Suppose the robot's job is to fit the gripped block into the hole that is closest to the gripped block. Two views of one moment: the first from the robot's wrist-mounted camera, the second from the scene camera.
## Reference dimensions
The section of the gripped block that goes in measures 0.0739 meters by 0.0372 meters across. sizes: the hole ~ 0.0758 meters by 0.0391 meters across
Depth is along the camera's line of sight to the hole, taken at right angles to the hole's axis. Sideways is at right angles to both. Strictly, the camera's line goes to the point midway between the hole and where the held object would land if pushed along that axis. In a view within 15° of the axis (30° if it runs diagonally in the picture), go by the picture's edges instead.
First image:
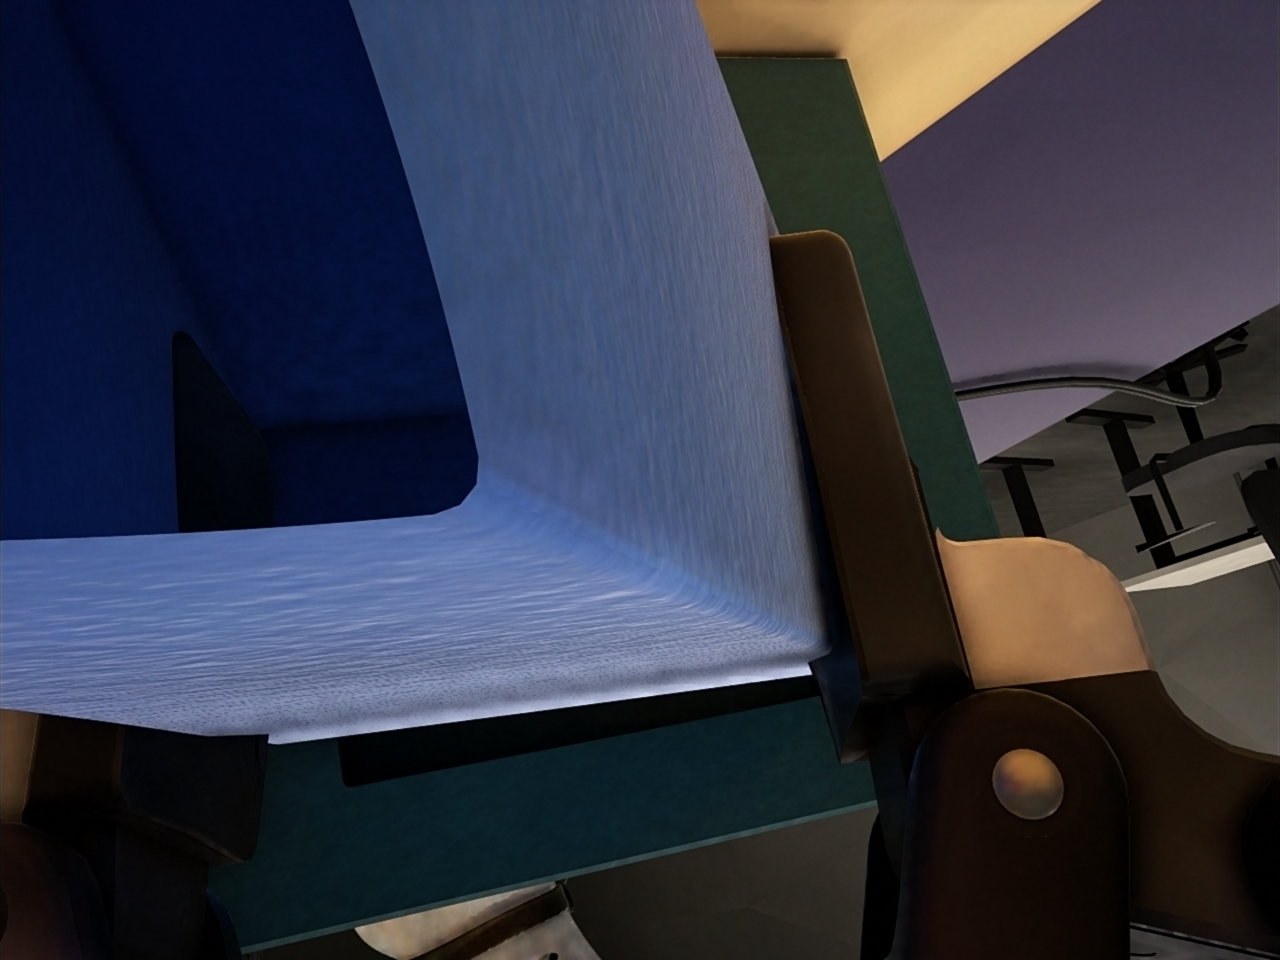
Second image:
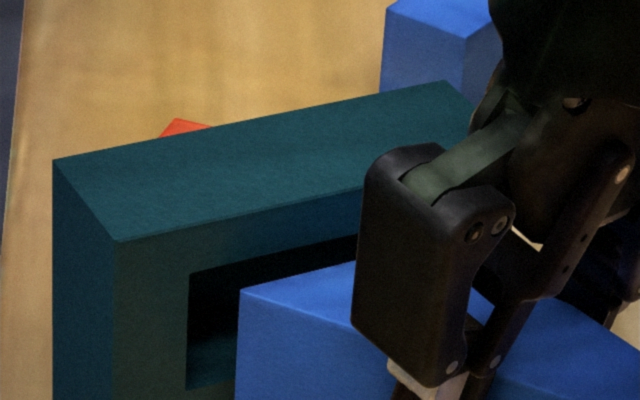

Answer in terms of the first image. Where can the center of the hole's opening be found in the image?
[620, 579]
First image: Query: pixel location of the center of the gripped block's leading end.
[576, 551]
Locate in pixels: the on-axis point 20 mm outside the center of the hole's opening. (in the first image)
[665, 533]
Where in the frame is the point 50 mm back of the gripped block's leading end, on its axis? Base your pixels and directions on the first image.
[664, 440]
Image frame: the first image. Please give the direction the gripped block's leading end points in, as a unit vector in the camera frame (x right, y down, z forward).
[-0.20, 0.24, 0.95]
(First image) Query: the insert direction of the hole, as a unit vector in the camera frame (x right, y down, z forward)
[-0.27, 0.35, 0.90]
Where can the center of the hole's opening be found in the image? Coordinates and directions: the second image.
[312, 302]
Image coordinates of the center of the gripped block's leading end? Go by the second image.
[350, 319]
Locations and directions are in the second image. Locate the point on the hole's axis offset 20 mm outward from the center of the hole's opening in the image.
[347, 341]
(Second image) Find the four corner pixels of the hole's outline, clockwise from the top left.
[189, 272], [438, 214], [426, 329], [184, 391]
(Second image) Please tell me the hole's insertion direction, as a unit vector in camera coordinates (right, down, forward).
[-0.46, -0.50, 0.74]
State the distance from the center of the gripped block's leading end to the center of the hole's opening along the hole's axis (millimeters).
8.2 mm
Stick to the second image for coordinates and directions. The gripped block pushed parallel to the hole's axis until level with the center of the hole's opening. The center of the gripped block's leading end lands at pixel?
[336, 303]
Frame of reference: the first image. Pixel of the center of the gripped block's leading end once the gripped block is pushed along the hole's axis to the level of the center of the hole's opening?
[562, 569]
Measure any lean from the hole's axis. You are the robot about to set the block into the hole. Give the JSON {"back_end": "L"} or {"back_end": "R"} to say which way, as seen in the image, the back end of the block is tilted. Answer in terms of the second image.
{"back_end": "R"}
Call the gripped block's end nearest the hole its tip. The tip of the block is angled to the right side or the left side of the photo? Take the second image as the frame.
It is angled to the left side.
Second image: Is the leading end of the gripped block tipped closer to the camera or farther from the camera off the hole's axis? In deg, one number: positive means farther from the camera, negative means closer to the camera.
1
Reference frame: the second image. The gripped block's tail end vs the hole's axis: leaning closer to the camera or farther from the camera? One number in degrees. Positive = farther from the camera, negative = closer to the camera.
-1
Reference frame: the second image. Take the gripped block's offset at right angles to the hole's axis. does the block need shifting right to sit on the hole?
no
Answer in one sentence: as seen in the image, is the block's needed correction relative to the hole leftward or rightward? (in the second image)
Its needed correction is leftward.
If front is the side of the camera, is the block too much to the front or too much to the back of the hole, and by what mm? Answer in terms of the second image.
Too much to the back, 6.4 mm.
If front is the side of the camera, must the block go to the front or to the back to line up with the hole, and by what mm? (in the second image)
To the front, 6.4 mm.
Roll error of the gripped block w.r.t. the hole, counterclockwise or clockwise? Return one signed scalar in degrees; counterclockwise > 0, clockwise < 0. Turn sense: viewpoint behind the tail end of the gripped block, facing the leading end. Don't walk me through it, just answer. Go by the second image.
-3
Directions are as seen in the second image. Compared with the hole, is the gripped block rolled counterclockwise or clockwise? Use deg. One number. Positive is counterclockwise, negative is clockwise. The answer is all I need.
-3
